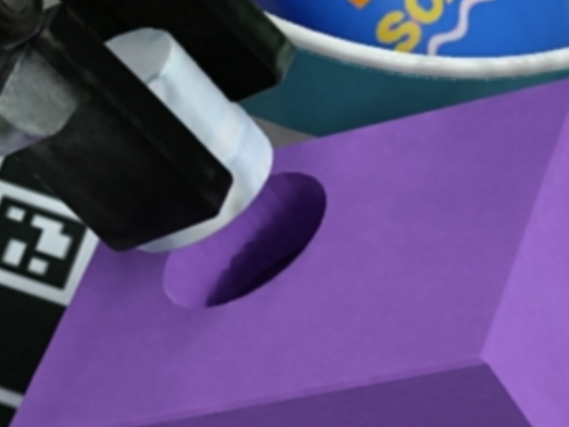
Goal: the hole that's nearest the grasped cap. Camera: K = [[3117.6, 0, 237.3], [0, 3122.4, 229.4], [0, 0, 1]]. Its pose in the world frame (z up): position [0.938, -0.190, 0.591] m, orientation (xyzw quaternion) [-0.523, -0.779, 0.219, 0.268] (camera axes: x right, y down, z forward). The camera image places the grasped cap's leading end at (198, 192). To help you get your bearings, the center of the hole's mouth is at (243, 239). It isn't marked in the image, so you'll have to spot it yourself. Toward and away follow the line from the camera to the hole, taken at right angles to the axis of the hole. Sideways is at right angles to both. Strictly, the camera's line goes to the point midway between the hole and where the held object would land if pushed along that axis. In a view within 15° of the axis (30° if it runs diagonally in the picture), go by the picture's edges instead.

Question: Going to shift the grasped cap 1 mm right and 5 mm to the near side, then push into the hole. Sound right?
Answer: No. Swing the grasped cap's tail end 2 degrees to the far side, pivoting on its leading end. Then make that move, and guide it straight in.
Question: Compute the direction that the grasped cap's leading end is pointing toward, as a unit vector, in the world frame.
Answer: [-0.01, 0.67, -0.75]
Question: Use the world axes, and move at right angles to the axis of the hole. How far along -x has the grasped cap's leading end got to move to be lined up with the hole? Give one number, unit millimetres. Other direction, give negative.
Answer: -3
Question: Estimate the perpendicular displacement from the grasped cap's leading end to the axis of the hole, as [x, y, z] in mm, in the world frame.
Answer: [2.9, 3.0, 2.9]
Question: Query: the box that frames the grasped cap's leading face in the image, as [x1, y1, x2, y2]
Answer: [123, 131, 275, 254]
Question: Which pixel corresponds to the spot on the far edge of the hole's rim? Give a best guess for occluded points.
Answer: (215, 201)
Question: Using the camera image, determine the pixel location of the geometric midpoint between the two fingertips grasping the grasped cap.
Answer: (214, 153)
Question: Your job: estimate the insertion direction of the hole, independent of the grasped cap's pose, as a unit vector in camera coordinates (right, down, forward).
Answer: [0.52, 0.69, 0.50]
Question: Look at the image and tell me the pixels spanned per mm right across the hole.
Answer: 7.0
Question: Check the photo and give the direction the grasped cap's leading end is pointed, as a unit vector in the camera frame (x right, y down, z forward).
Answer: [0.48, 0.69, 0.53]
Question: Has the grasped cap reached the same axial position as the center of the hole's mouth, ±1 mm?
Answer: no
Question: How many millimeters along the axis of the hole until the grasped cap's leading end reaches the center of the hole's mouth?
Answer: 8 mm
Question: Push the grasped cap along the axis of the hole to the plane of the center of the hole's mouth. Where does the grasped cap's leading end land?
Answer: (227, 230)
